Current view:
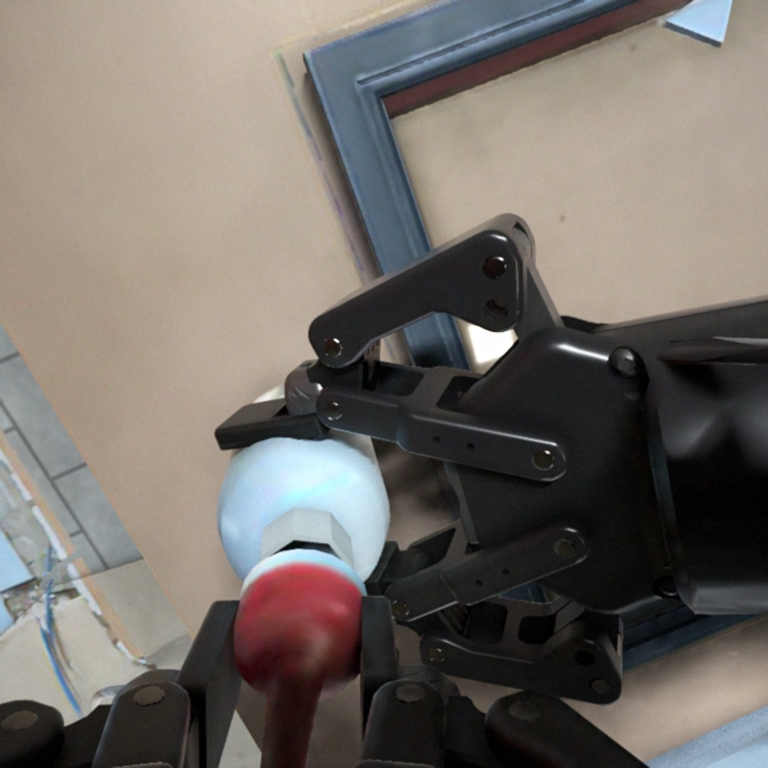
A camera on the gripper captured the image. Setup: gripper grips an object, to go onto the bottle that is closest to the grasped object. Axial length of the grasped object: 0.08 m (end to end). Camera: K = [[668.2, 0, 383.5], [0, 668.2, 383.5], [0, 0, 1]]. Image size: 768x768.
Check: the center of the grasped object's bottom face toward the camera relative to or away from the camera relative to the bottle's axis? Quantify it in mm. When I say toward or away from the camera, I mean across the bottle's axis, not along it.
2.1 mm away
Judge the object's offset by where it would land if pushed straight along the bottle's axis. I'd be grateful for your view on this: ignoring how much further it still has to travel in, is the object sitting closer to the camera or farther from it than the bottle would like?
farther
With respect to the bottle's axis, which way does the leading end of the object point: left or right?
Right
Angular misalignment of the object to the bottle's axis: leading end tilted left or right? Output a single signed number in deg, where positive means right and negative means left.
4.5
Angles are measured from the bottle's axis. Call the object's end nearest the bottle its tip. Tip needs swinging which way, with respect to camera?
Away from the camera.
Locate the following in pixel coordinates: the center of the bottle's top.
[304, 579]
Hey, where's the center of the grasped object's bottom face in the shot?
[304, 601]
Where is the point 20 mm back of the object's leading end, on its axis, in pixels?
[297, 661]
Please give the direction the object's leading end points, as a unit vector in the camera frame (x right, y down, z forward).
[-0.03, -0.35, 0.94]
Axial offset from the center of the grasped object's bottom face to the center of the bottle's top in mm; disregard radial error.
6.4 mm
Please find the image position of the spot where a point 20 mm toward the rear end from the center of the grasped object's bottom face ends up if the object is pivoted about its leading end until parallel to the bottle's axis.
[304, 655]
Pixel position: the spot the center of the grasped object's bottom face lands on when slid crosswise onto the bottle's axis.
[304, 593]
